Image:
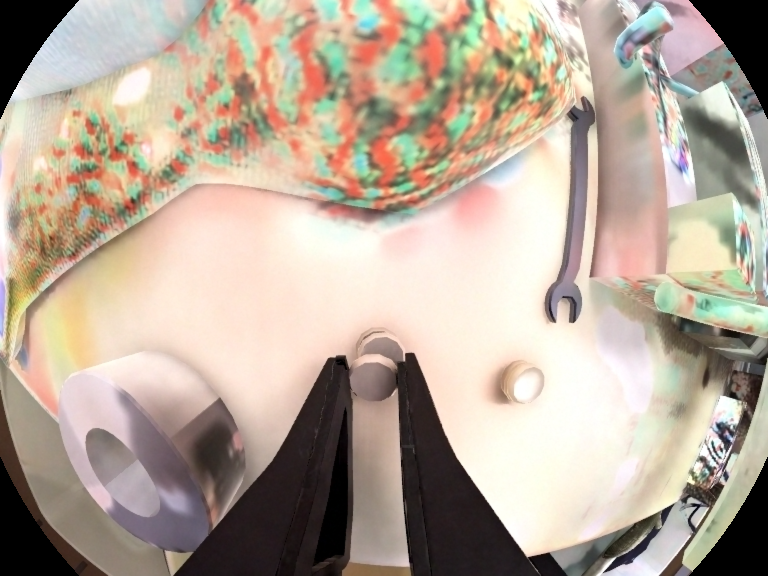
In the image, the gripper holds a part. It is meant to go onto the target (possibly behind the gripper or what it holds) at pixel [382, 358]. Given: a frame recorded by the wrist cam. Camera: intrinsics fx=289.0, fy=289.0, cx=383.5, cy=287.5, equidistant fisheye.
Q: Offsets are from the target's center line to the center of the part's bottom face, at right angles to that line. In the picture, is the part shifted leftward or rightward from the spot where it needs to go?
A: It's shifted leftward.
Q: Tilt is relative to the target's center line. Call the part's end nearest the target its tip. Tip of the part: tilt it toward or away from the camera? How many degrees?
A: Away, 11°
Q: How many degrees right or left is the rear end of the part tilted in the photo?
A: 9° left.
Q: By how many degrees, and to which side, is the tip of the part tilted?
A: 9° to the right
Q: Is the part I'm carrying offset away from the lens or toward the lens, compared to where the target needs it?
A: It's offset away from the lens.
